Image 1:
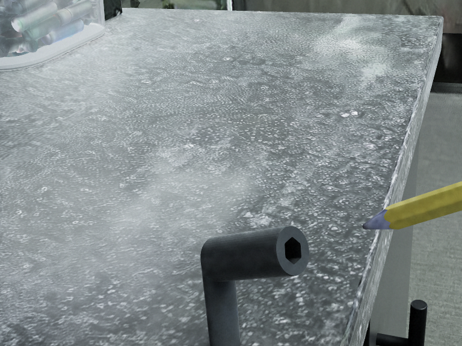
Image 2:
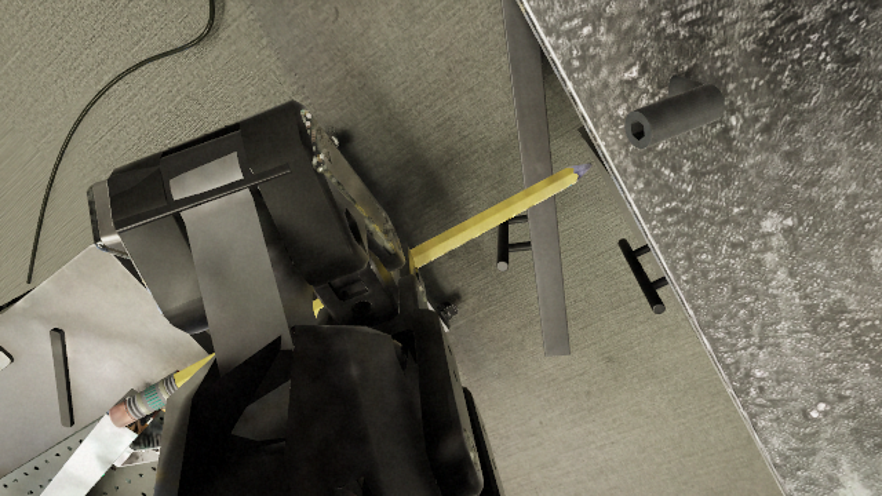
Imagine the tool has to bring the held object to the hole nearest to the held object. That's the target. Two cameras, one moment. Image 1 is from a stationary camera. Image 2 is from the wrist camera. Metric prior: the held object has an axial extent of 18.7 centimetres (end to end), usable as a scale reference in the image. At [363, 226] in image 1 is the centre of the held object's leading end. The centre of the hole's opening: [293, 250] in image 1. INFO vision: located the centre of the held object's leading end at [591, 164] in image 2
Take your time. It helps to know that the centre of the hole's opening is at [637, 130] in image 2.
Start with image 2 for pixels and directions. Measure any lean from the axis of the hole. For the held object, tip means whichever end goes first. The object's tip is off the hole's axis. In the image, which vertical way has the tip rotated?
Up

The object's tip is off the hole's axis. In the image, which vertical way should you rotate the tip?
Down

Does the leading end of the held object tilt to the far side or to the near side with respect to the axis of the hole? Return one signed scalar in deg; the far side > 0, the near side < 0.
6

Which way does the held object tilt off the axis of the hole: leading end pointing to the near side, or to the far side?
Far side

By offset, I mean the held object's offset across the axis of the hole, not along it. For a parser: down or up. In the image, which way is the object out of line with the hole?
down
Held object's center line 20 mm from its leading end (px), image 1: [419, 209]
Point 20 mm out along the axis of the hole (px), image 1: [342, 245]
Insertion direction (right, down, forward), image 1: [-0.69, 0.17, 0.71]
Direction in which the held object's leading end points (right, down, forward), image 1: [-0.67, 0.31, 0.68]
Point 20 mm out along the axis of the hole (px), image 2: [596, 145]
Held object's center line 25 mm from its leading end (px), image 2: [542, 190]
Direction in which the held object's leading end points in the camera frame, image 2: [0.85, -0.45, 0.28]
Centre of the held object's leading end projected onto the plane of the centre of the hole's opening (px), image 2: [643, 144]
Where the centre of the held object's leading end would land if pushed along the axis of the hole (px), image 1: [299, 235]
